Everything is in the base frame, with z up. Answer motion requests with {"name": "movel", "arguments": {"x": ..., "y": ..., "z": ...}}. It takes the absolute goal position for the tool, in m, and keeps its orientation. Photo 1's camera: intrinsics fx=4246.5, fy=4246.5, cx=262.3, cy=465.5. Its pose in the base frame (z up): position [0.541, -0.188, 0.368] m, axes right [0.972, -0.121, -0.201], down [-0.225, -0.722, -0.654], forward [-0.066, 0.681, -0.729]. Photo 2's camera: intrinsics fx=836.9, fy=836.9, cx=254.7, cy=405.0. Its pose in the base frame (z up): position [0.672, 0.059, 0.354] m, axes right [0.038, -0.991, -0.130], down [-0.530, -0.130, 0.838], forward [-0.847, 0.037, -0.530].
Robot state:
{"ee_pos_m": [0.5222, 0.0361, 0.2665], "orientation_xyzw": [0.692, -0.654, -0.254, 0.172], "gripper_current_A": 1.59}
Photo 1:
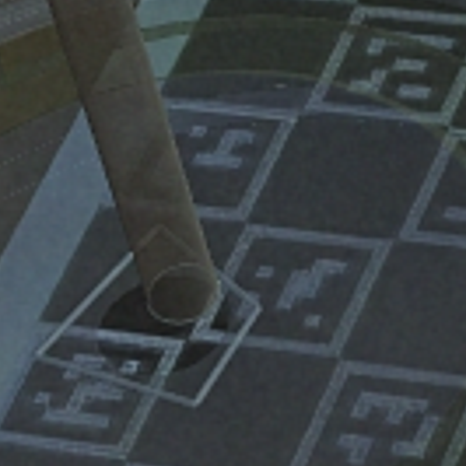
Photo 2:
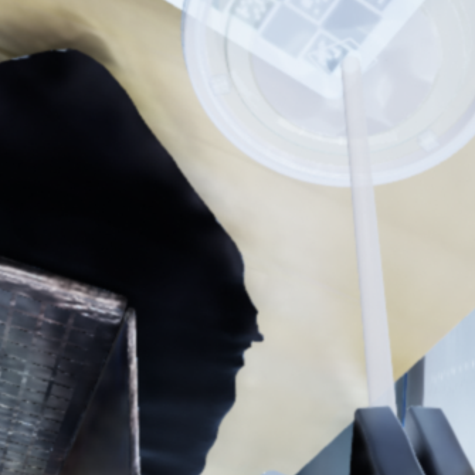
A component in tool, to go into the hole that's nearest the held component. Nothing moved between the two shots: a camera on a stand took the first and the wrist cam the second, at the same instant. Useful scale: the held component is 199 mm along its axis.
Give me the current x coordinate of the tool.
0.5222 m

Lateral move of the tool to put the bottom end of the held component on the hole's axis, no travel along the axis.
{"name": "movel", "arguments": {"x": 0.5185, "y": 0.0391, "z": 0.2665}}
